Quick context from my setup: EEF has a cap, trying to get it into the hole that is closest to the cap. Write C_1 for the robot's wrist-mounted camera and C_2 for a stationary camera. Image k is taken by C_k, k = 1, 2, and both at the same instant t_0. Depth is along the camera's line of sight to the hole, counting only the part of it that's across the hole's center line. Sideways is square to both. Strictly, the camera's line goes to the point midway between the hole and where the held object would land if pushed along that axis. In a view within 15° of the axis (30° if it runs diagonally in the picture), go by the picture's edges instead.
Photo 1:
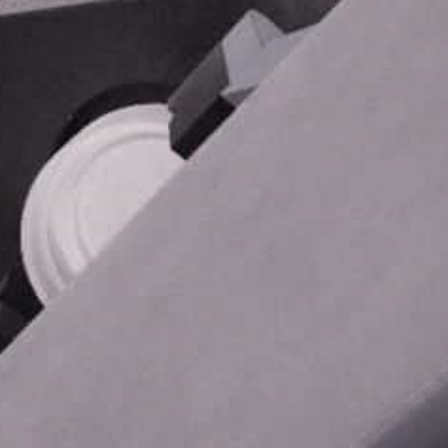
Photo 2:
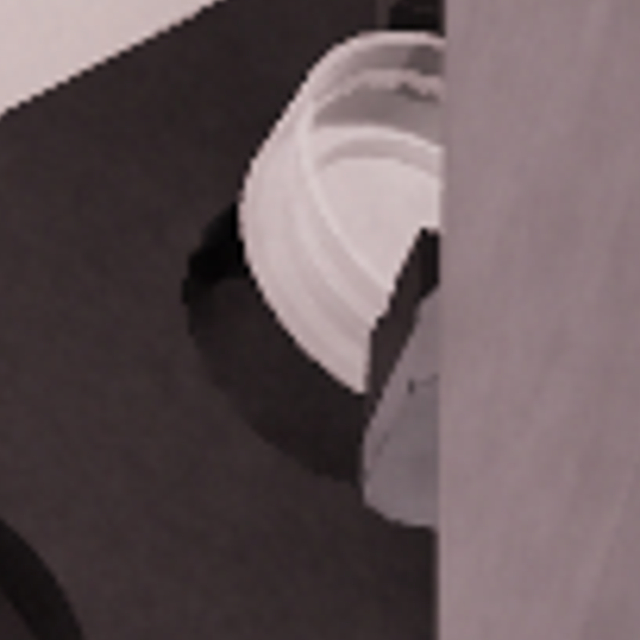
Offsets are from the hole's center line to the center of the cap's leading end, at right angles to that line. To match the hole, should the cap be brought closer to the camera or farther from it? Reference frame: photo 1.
Farther
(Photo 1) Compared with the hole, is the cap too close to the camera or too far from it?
Too close
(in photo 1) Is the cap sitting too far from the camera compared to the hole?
No
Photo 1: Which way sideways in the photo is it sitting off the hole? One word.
right
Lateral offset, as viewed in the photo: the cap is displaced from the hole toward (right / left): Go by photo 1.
Right
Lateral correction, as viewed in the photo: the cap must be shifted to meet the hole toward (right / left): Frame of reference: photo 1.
Left
